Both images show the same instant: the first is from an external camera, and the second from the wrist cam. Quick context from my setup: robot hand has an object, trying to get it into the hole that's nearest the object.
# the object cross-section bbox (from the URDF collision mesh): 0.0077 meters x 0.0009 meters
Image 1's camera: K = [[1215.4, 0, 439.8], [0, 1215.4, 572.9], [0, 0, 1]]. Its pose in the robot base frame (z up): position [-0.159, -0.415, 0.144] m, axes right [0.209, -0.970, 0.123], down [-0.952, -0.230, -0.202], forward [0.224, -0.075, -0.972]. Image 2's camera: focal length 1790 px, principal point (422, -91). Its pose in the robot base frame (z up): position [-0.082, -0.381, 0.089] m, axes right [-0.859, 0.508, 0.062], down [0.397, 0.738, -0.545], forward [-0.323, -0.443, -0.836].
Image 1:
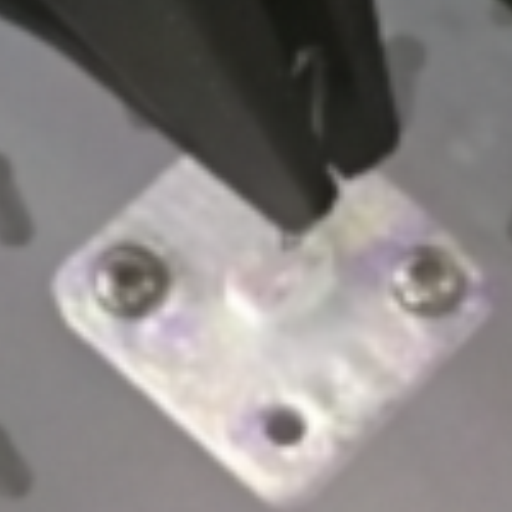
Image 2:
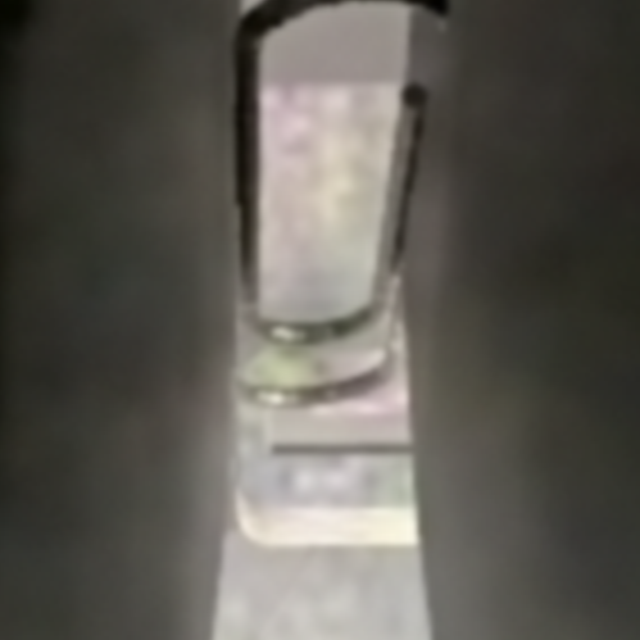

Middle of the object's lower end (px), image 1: (301, 238)
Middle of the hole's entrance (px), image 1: (279, 260)
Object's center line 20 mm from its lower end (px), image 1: (302, 145)
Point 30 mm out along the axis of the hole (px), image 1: (277, 113)
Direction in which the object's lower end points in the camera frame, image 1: [-0.11, 0.19, 0.98]
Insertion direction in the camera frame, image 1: [-0.12, 0.20, 0.97]
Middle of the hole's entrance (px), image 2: (382, 426)
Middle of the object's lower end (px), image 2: (308, 400)
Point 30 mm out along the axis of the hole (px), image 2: (426, 116)
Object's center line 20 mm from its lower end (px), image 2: (323, 208)
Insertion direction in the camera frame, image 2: [-0.06, 0.54, 0.84]
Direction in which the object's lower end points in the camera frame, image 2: [-0.08, 0.55, 0.83]
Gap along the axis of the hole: 2 mm
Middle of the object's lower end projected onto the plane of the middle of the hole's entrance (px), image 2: (308, 414)
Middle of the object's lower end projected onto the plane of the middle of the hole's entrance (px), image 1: (301, 245)

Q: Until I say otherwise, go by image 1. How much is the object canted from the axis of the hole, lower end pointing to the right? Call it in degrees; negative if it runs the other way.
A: 0

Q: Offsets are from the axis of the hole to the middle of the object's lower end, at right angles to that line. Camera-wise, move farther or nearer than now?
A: Nearer

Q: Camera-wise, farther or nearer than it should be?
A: Farther

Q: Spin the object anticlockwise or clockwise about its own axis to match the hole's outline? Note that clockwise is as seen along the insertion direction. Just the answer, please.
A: Clockwise

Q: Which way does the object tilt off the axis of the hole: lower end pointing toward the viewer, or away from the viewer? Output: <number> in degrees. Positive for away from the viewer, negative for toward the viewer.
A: 1

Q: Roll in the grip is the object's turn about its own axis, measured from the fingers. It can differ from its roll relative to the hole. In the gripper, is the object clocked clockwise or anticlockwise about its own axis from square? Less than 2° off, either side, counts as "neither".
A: Anticlockwise
